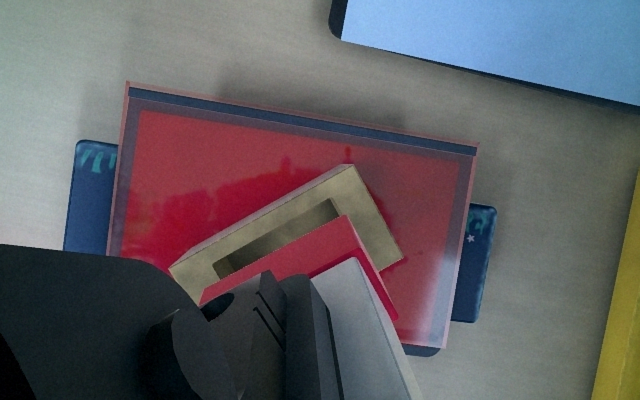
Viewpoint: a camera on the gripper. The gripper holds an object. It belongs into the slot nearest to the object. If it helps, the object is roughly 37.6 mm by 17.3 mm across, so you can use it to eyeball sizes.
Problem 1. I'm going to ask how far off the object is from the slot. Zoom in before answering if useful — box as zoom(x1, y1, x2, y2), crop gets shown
zoom(140, 80, 460, 400)
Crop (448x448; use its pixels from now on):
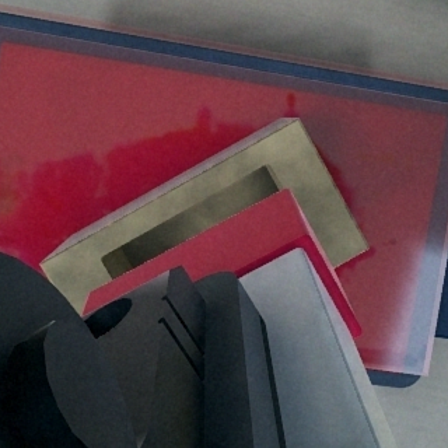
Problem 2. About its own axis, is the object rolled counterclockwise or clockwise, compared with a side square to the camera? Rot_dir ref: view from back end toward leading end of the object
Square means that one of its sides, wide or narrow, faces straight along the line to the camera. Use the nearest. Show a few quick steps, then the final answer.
Across its leading end, its midline runs from (114, 332) to (311, 228)
Square to the camera, that would run from (98, 288) to (323, 274)
So it's rolled about 27° counterclockwise
Answer: Counterclockwise
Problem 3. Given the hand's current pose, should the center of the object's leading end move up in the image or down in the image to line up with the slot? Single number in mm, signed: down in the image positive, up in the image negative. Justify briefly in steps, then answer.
Leading end at (212, 281), slot at (207, 250)
Gap along the axis ≈ 25.0 mm
Pushed straight in, it lands at (211, 250)
Its miss has a component of 0.4 px down in the image
Scale that way ≈ 4.82 px/mm
Offset = 0.4 / 4.82 = 0.1 mm
Answer: -0.1
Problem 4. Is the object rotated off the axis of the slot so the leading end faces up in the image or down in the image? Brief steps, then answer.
Leading end at (212, 281)
10 mm back along its center line: (213, 310)
If it were straight, that would be at (212, 297)
The difference has a component of 13.1 px down in the image
At about 6.45 px/mm, that's 13.1 / 6.45 = 2.0 mm
Its back end leans asin(2.0 / 10) = 12° that way, so its leading end points up in the image
Answer: Up
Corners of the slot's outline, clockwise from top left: (99, 258), (269, 162), (313, 243), (146, 337)
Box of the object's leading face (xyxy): [86, 185, 334, 371]
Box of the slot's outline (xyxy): [99, 162, 313, 337]
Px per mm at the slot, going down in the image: 4.8
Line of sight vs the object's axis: 26°
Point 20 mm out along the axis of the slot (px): (207, 273)
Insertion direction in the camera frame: [-0.07, -0.08, 0.99]
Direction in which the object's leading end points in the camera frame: [-0.08, -0.28, 0.96]
